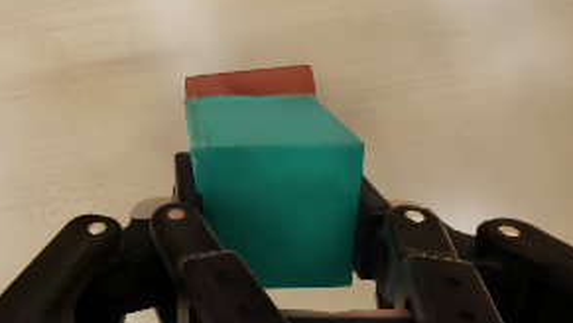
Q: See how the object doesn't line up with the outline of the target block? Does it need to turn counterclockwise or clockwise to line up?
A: counterclockwise
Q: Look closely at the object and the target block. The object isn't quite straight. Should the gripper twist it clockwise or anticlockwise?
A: anticlockwise
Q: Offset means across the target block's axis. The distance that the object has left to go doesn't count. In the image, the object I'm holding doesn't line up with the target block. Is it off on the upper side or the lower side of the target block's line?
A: lower
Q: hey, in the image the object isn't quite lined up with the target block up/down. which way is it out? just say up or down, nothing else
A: down
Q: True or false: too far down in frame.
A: True
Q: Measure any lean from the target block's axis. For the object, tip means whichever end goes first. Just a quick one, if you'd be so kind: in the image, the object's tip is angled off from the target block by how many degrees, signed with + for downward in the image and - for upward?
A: -16°
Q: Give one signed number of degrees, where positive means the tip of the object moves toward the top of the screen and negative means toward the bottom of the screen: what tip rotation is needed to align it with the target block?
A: -16
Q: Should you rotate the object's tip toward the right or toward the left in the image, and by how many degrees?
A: Toward the right, 6°
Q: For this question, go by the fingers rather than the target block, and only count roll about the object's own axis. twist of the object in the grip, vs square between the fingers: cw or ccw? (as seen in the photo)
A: ccw
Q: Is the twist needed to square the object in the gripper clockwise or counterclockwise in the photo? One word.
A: clockwise
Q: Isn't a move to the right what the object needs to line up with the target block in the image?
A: Yes
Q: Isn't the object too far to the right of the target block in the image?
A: No
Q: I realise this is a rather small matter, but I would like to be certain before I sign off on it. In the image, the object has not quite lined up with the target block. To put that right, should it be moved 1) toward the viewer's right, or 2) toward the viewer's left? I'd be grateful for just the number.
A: 1
